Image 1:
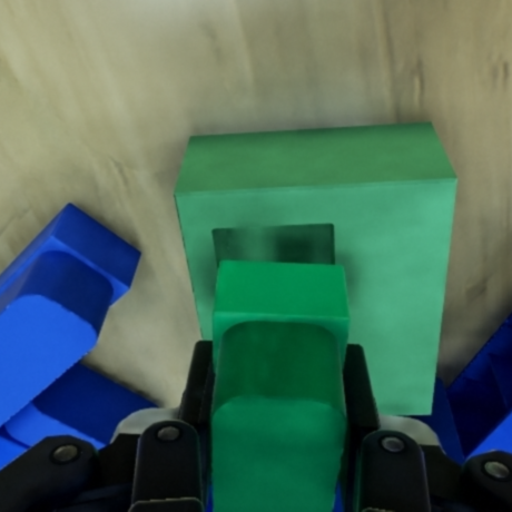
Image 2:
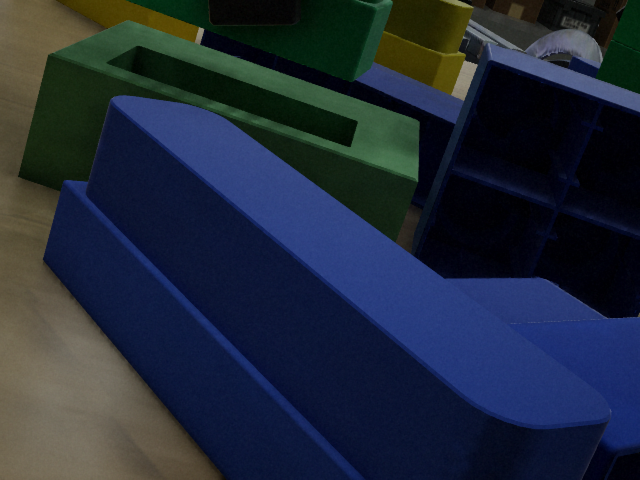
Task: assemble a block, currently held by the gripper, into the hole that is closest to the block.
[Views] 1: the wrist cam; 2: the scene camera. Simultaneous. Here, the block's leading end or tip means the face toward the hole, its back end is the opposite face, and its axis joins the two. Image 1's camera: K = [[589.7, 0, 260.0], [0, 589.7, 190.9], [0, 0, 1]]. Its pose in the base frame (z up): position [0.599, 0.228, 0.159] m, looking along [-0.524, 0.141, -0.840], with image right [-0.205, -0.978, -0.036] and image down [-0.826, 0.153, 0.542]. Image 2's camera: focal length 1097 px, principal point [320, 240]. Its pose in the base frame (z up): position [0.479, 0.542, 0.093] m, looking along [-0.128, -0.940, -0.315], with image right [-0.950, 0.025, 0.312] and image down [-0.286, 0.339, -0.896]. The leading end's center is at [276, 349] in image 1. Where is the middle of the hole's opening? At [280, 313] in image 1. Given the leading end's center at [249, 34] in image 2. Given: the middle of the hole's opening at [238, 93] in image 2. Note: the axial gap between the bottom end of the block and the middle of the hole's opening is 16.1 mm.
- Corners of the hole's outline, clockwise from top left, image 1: [211, 228], [334, 222], [337, 383], [236, 386]
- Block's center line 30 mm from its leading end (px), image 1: [275, 447]
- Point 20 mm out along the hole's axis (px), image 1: [279, 365]
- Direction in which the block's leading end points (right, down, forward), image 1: [0.03, -0.54, 0.84]
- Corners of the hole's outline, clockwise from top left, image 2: [104, 63], [138, 45], [358, 121], [350, 147]
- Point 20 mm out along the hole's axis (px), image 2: [260, 21]
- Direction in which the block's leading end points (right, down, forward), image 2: [-0.31, 0.90, 0.31]
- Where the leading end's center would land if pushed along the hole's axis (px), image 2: [231, 92]
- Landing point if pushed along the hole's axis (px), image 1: [277, 308]
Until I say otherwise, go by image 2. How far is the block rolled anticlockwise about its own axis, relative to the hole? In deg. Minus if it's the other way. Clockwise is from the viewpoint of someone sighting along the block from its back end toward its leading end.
-6
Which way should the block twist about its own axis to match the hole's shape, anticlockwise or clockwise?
Anticlockwise
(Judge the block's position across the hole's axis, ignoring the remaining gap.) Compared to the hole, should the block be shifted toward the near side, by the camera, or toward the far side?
Toward the far side, 0.6 mm.
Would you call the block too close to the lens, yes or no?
Yes
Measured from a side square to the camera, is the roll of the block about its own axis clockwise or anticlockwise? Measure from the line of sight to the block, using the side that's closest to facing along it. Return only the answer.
Clockwise
